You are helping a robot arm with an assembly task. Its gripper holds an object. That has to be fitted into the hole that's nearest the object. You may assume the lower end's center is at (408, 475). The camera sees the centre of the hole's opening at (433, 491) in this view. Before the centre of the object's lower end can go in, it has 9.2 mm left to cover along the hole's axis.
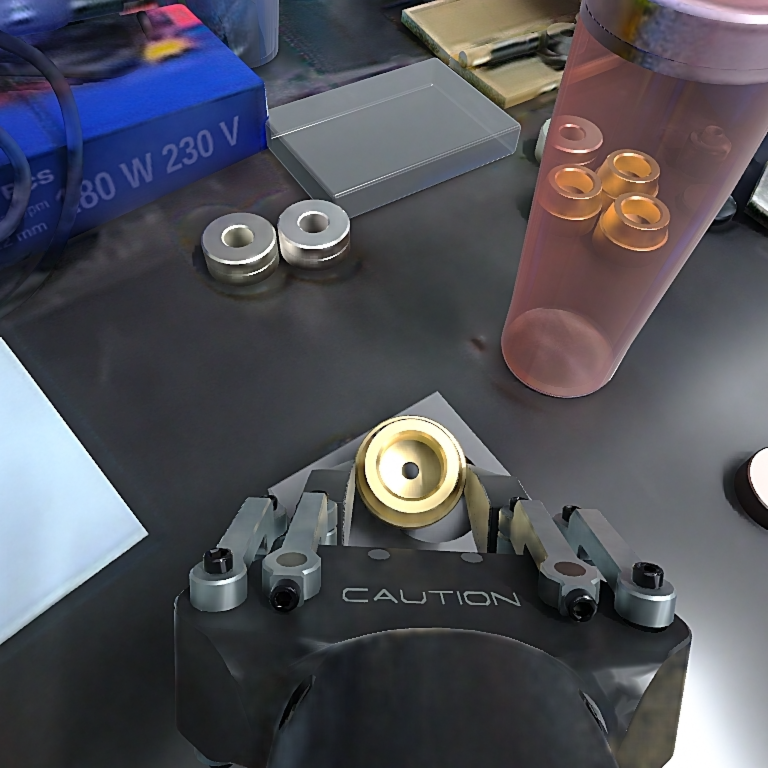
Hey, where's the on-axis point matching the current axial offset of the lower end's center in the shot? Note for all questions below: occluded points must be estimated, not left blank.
(436, 480)
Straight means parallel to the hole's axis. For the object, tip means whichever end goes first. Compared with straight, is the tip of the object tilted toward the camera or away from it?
The tip is tilted 18.2° away from the camera.
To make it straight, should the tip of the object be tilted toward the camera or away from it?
The tip should be tilted 18.2° toward the camera.
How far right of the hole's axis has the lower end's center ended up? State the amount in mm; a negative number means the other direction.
-10.5
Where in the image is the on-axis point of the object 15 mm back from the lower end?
(410, 470)
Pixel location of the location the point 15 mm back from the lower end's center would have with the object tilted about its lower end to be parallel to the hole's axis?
(411, 457)
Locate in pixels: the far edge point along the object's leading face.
(419, 424)
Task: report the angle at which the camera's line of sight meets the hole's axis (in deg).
25.1
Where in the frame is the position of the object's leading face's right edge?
(461, 487)
